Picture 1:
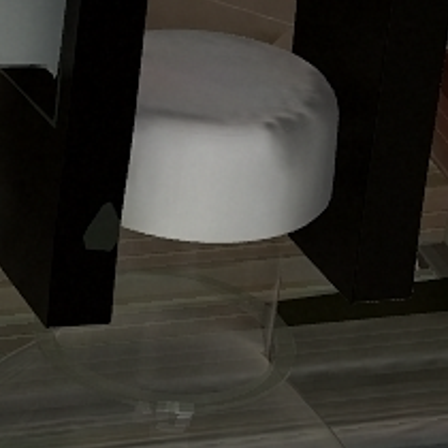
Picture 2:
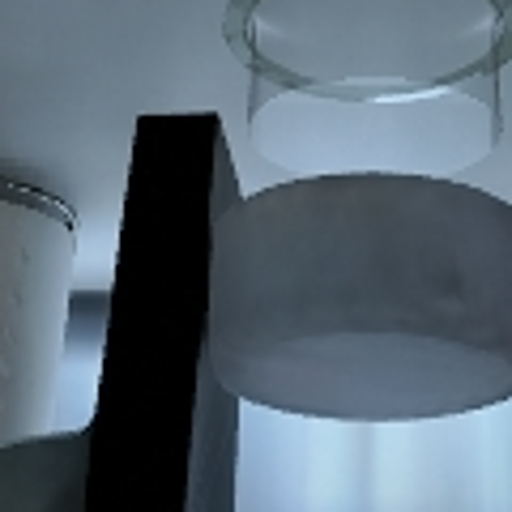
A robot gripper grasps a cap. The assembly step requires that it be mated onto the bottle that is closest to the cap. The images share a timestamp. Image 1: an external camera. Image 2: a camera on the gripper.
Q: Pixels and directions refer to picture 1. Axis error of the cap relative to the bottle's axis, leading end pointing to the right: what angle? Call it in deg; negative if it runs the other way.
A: 1.8
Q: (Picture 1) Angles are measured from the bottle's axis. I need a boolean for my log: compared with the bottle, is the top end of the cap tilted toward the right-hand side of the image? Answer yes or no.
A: no
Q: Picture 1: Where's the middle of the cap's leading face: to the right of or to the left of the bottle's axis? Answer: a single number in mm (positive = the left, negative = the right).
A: -0.6
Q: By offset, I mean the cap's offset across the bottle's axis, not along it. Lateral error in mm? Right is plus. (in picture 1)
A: 0.6 mm
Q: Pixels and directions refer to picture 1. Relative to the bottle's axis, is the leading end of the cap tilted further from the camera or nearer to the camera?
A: nearer
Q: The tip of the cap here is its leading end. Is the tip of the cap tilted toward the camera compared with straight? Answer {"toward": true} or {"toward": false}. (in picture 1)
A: {"toward": true}
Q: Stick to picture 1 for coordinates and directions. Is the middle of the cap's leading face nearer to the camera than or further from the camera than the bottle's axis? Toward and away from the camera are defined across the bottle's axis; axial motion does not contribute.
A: nearer
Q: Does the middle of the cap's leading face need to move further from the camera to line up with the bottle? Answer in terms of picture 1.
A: yes
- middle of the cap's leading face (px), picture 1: [192, 182]
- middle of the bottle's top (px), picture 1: [176, 252]
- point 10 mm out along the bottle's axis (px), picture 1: [188, 168]
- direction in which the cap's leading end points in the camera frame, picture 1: [-0.10, 0.87, 0.49]
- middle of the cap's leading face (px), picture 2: [372, 245]
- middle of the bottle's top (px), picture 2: [373, 135]
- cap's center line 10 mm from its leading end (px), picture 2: [372, 359]
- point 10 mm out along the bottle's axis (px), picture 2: [374, 243]
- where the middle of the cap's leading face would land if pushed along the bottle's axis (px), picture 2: [372, 144]
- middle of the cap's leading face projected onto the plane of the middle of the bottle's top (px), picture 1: [181, 261]
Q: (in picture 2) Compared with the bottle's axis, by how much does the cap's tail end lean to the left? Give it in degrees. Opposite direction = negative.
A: 0.2
